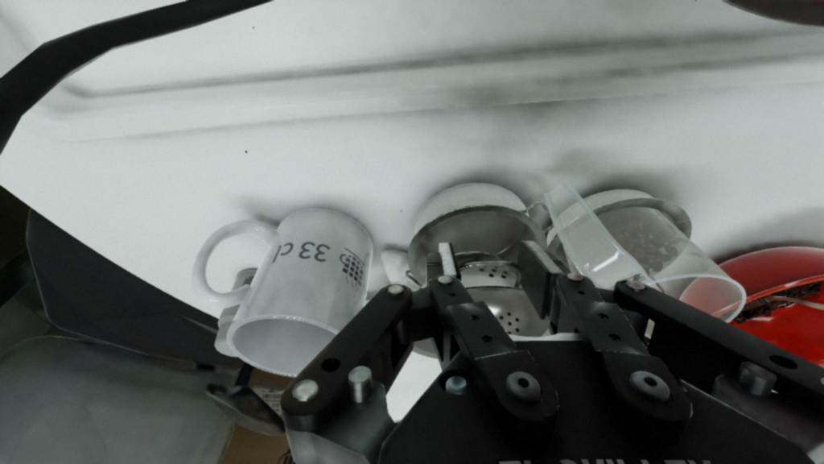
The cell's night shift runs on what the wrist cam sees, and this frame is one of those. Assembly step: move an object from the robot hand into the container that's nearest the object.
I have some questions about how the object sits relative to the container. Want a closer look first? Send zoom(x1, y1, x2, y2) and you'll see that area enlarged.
zoom(310, 120, 600, 410)
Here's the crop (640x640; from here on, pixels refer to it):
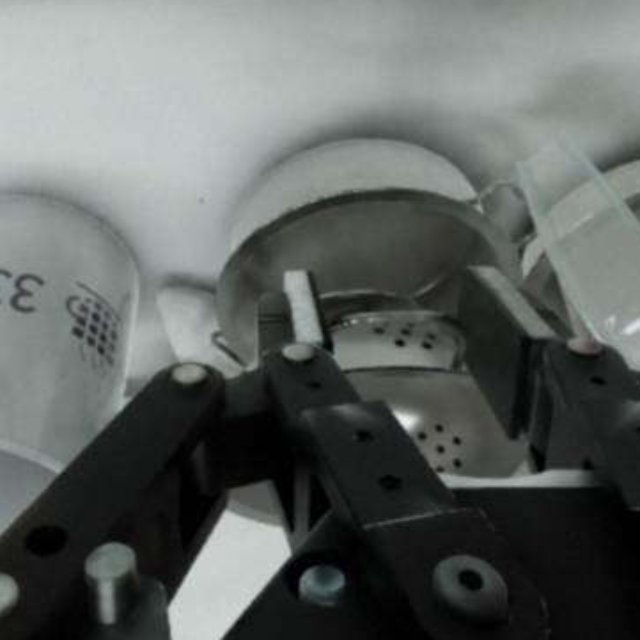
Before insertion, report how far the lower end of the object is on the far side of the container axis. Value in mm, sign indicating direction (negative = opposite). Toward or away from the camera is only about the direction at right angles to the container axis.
0
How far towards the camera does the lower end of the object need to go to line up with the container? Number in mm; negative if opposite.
0
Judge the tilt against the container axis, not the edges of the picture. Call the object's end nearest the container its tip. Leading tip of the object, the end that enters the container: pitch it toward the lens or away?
Away
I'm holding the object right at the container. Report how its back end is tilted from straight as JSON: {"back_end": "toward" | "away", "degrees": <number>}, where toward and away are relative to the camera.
{"back_end": "away", "degrees": 6}
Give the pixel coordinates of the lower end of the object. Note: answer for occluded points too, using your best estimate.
[348, 345]
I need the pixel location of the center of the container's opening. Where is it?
[365, 307]
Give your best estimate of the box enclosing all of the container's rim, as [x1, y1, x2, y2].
[229, 201, 507, 390]
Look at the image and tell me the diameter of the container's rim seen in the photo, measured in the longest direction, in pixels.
279 px
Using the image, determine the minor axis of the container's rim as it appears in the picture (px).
185 px
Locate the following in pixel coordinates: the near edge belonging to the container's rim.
[351, 203]
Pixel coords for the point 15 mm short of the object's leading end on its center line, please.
[354, 386]
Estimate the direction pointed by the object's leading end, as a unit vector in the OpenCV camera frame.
[0.00, -0.75, 0.66]
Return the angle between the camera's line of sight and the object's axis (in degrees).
57°
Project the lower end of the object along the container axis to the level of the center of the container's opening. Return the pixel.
[344, 310]
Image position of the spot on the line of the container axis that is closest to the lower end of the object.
[371, 342]
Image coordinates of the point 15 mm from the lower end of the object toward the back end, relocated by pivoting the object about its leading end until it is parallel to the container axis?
[354, 383]
